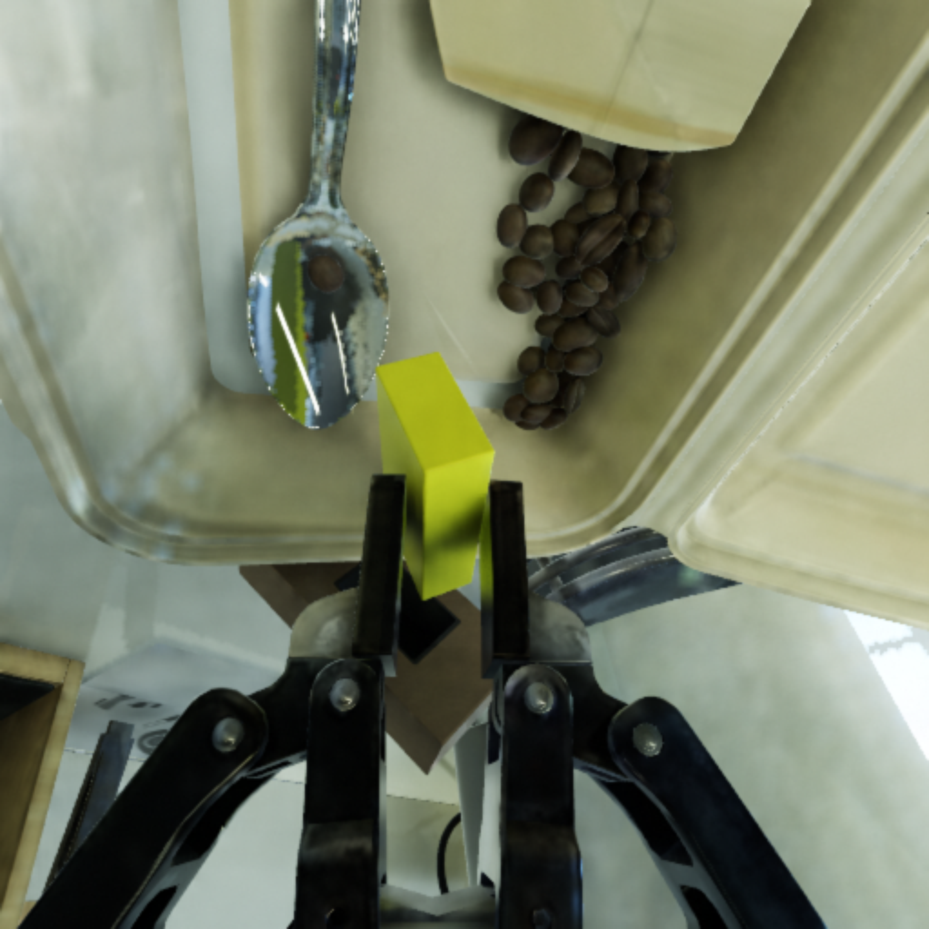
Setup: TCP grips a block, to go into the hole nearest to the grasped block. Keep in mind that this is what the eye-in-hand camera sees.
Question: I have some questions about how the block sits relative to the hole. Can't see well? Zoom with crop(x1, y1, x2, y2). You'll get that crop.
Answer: crop(250, 340, 670, 760)
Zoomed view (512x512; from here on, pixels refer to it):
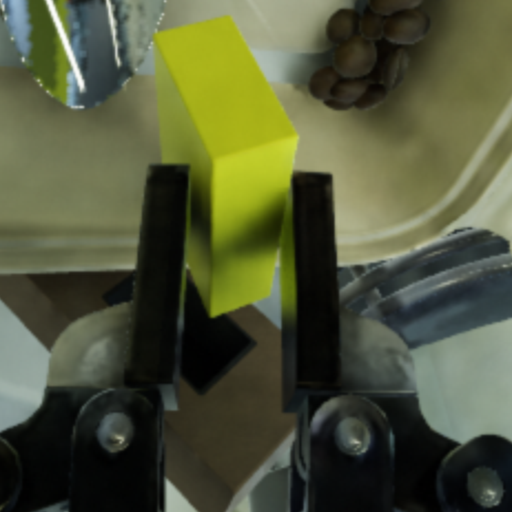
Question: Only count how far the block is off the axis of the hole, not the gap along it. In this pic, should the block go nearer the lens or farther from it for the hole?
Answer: Nearer
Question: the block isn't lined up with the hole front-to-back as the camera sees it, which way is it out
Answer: back, away from the camera
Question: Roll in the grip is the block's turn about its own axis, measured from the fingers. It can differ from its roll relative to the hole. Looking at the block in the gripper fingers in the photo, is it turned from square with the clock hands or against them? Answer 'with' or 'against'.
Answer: against
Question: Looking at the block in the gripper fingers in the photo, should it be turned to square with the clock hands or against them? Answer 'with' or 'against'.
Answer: with
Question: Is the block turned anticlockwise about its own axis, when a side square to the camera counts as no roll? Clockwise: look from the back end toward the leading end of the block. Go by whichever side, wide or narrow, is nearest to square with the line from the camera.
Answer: yes
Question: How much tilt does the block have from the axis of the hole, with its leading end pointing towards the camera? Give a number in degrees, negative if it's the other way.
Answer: -7
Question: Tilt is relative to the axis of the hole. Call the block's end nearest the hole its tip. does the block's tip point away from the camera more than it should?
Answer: yes
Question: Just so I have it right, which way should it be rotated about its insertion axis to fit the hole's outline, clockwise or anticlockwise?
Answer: Anticlockwise
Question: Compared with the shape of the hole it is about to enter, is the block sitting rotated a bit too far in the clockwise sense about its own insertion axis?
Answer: Yes
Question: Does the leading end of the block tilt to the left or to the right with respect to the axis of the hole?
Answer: right
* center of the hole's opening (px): (179, 320)
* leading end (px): (216, 252)
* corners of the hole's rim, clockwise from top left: (106, 298), (161, 257), (251, 341), (199, 391)
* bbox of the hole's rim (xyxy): [106, 257, 251, 391]
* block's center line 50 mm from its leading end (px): (221, 114)
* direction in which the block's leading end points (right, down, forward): [-0.07, 0.58, 0.81]
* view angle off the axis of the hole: 29 degrees
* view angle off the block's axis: 28 degrees
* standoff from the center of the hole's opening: 29.1 mm
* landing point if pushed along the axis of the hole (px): (199, 315)
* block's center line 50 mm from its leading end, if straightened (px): (258, 96)
